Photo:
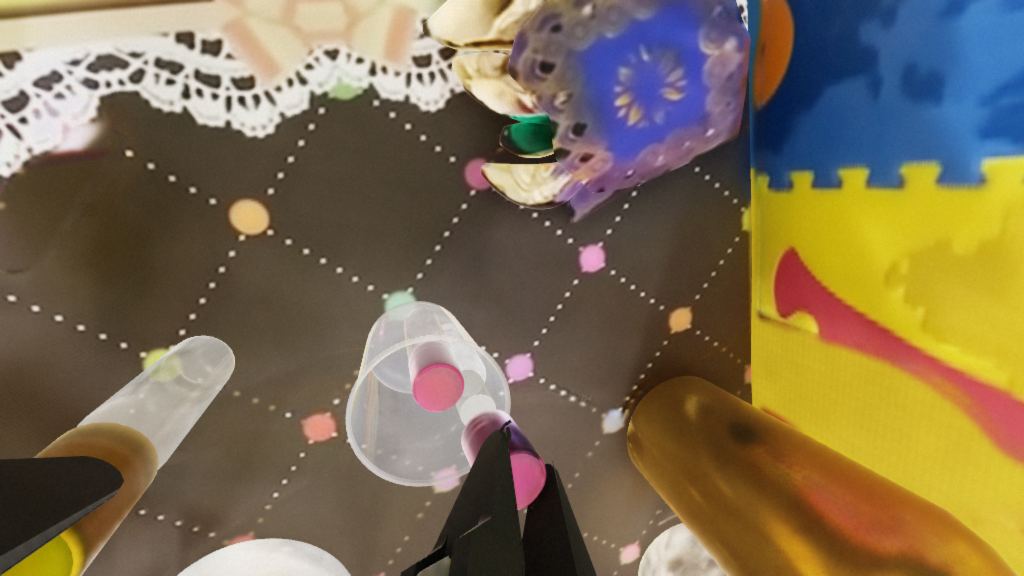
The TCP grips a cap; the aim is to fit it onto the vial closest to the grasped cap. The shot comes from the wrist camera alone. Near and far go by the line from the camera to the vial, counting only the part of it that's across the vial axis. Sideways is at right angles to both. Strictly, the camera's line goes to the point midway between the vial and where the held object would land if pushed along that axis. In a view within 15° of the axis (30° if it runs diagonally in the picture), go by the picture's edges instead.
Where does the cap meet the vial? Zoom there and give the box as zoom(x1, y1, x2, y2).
zoom(420, 360, 570, 510)
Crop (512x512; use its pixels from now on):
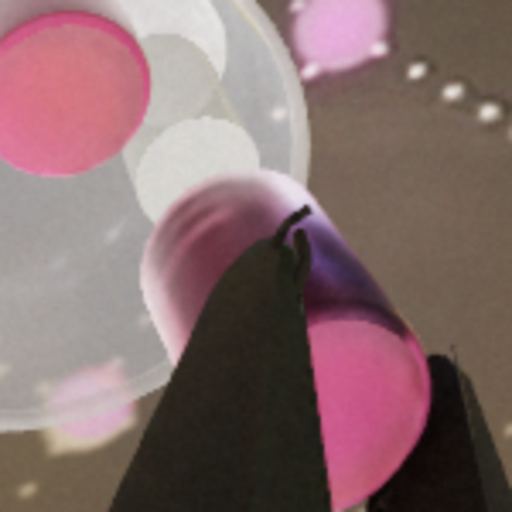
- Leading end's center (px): (236, 260)
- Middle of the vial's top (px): (198, 176)
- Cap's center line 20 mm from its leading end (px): (312, 388)
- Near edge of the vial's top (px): (175, 124)
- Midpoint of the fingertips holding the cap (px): (336, 294)
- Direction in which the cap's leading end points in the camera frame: [-0.33, -0.16, 0.93]
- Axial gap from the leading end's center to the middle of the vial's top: 18.8 mm
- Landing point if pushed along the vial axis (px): (191, 158)
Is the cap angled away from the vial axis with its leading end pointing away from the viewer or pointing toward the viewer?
Away
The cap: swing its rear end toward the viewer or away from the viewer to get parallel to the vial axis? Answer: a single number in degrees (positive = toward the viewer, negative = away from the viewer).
-2
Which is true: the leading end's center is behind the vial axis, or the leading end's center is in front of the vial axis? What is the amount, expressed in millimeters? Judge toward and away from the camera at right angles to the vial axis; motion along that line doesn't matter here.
In front, 2.1 mm
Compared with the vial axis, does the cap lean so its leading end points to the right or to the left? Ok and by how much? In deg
Left, 4°
